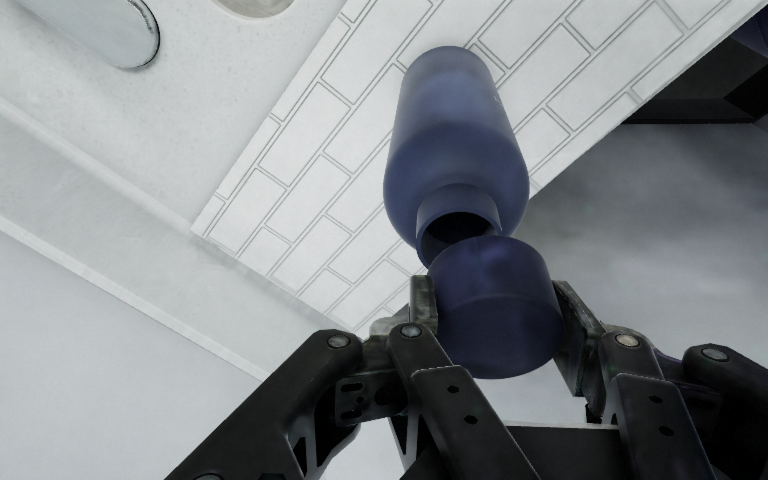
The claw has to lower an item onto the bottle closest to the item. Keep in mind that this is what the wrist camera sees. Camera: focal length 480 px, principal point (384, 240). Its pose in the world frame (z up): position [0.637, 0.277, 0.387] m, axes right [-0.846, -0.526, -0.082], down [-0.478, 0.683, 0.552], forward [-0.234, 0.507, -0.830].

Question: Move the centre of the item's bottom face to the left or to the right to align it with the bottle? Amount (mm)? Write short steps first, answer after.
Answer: Leading end at (485, 279), bottle at (459, 245)
Gap along the axis ≈ 31.2 mm
Pushed straight on, it lands at (478, 232)
Its miss has a component of 20.4 px to the right
Scale that way ≈ 2.46 px/mm
Offset = 20.4 / 2.46 = 8.3 mm
=> left, 8.3 mm

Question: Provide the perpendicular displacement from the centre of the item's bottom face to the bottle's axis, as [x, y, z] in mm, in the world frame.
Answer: [2.4, 9.6, 0.0]

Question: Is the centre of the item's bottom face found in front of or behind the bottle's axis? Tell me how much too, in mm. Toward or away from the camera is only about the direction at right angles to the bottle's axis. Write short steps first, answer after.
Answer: Leading end at (485, 279), bottle at (459, 245)
Gap along the axis ≈ 31.2 mm
Pushed straight on, it lands at (478, 232)
Its miss has a component of 11.0 px toward the viewer
Scale that way ≈ 2.01 px/mm
Offset = 11.0 / 2.01 = 5.5 mm
=> in front, 5.5 mm

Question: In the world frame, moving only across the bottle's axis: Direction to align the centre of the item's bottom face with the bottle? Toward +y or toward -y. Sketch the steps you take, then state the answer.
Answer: Move to the right ≈ -8.3 mm, along [-0.73, -0.68, 0.00]
Move away from the viewer ≈ 5.4 mm, along [-0.68, 0.73, 0.00]
y: -8.3 × -0.68 + 5.4 × 0.73 = 9.6 mm
=> +y

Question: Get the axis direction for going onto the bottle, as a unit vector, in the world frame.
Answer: [0.00, 0.00, -1.00]

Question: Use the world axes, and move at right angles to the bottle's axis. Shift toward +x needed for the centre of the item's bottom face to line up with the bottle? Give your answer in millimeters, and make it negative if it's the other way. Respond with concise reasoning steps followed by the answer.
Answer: Move to the right ≈ -8.3 mm, along [-0.73, -0.68, 0.00]
Move away from the viewer ≈ 5.4 mm, along [-0.68, 0.73, 0.00]
x: -8.3 × -0.73 + 5.4 × -0.68 = 2.4 mm
=> 2.4

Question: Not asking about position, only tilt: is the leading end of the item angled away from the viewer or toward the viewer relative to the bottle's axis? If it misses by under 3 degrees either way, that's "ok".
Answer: toward

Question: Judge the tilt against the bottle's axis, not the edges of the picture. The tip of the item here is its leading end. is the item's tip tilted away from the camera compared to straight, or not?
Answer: no

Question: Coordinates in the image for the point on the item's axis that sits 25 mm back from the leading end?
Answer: (494, 335)

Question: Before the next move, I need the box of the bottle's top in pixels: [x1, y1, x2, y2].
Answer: [416, 207, 503, 279]

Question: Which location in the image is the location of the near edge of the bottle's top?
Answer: (454, 207)

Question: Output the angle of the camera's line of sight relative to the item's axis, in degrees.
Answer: 46 degrees

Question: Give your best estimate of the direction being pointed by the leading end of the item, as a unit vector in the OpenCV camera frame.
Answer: [0.04, -0.65, 0.76]

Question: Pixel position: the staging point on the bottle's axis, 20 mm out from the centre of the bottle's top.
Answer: (461, 274)

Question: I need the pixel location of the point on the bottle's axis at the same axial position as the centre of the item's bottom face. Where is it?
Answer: (463, 293)

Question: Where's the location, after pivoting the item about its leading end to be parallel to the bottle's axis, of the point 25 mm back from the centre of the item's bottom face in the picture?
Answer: (492, 329)
